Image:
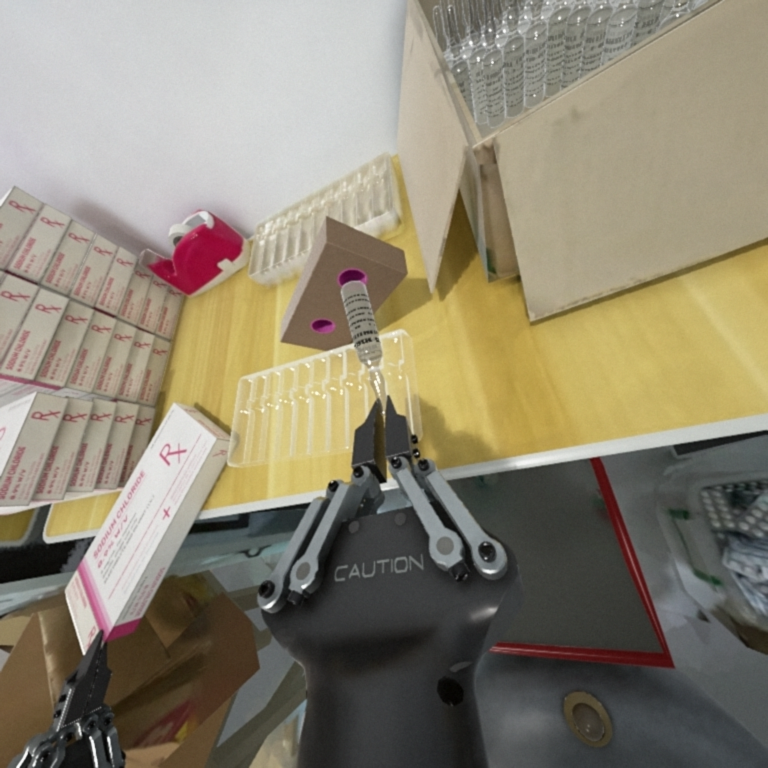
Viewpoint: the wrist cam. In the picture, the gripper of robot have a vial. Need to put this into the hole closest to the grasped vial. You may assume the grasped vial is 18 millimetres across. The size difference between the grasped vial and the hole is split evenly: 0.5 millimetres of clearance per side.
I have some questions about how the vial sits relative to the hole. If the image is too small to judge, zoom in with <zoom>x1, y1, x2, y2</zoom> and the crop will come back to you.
<zoom>280, 250, 400, 370</zoom>
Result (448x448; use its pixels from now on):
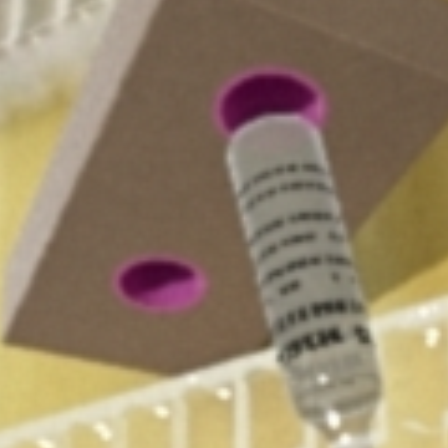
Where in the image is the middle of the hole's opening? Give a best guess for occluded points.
(271, 112)
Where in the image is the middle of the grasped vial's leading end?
(271, 139)
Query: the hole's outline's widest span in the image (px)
101 px
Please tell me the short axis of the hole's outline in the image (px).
74 px
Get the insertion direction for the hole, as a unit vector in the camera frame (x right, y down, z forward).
[-0.10, -0.91, 0.39]
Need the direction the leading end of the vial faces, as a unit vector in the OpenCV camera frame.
[-0.25, -0.95, 0.17]
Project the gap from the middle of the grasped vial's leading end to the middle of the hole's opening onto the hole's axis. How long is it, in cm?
0.42 cm
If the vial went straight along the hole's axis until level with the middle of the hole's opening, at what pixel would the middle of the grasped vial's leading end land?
(270, 122)
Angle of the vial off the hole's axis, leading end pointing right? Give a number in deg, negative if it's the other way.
-10
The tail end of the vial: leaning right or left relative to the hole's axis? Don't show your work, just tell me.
Right
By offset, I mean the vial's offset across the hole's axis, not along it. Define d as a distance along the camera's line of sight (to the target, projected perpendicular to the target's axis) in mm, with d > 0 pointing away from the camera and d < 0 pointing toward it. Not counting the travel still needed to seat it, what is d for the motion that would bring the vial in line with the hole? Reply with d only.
-2.8
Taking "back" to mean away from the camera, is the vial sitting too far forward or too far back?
too far back
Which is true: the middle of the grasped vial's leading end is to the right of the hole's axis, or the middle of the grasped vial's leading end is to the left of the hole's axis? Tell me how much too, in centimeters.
Left, 0.03 cm
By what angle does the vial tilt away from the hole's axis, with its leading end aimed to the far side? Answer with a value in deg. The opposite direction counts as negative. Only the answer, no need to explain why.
-13
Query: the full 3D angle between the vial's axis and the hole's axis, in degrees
16°
